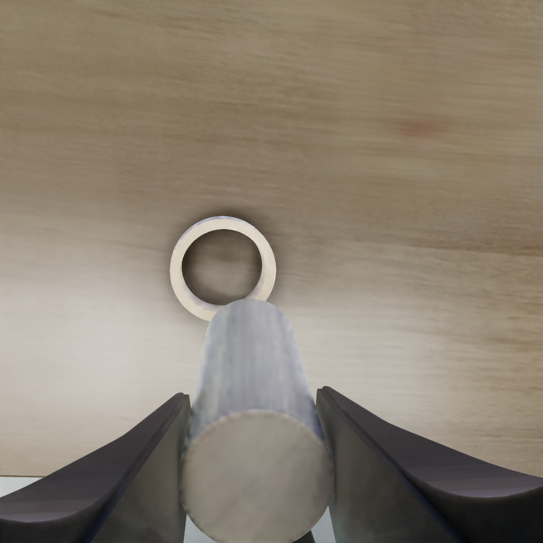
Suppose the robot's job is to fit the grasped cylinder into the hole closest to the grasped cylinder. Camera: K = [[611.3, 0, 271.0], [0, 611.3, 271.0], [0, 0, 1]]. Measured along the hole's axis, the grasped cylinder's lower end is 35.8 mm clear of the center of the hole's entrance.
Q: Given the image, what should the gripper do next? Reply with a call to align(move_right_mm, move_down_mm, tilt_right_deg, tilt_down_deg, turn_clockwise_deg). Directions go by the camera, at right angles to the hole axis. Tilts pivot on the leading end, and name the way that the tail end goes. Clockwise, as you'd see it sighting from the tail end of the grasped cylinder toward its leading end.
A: align(-6.8, -17.7, 4, -2, 0)
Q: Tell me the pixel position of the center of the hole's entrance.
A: (223, 271)
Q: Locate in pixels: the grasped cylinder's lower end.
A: (249, 341)
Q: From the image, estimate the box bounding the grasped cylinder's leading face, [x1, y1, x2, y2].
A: [205, 297, 293, 382]
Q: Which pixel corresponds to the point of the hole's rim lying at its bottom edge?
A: (224, 313)
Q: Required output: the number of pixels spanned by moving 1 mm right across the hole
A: 2.6
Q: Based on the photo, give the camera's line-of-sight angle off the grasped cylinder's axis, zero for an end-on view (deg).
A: 17
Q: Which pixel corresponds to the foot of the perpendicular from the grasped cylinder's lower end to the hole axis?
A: (228, 288)
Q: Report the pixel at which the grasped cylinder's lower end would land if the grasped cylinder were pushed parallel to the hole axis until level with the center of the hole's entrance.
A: (241, 316)
